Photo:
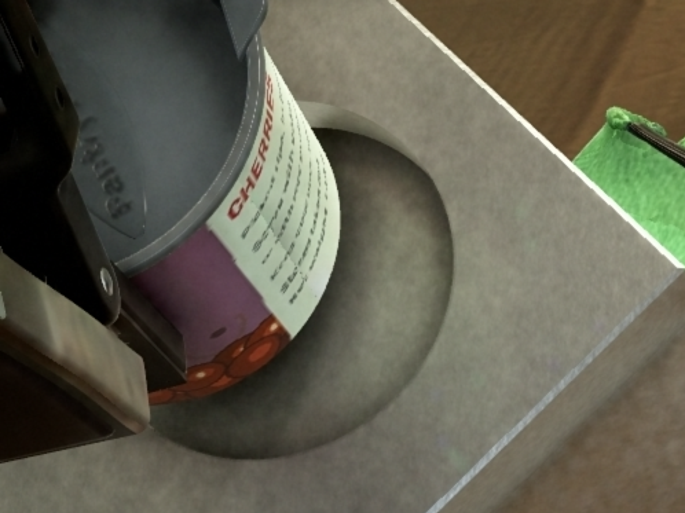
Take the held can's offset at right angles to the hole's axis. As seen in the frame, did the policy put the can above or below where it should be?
Above
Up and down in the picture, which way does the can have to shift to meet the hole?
Down
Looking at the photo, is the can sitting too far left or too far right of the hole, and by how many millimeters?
Too far left, 16.6 mm
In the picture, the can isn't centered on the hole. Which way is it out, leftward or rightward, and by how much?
Leftward, 16.6 mm
